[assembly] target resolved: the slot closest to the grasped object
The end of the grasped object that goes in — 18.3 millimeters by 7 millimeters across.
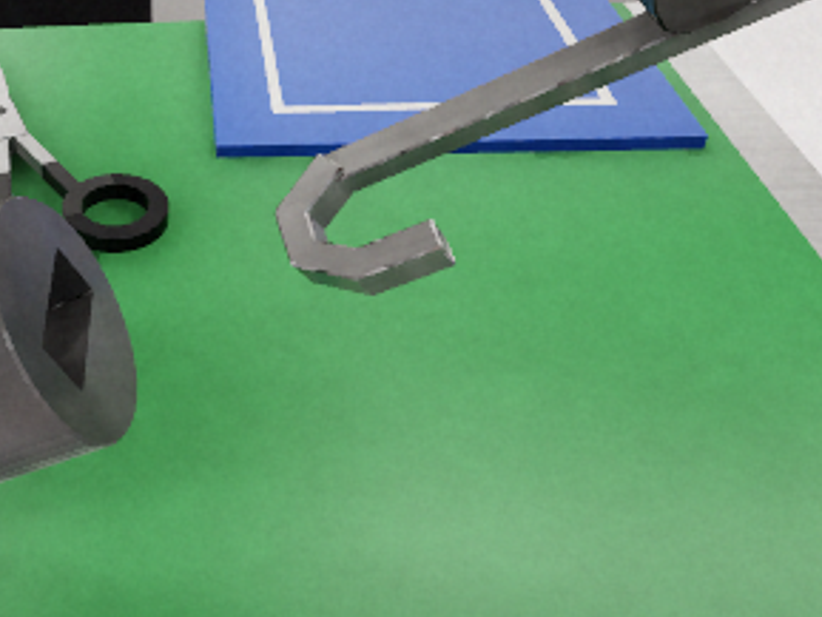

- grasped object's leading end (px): [291, 246]
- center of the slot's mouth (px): [69, 316]
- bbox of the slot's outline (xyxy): [41, 245, 93, 393]
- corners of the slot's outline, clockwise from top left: [56, 245], [93, 290], [82, 393], [41, 347]
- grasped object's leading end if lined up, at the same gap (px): [278, 228]
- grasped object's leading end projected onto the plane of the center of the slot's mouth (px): [83, 331]
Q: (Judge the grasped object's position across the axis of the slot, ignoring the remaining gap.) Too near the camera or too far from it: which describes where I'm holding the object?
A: Too far from it.
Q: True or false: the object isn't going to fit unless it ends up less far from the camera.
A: True
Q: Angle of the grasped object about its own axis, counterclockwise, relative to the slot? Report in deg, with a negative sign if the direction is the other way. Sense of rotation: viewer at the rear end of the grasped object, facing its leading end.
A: 26
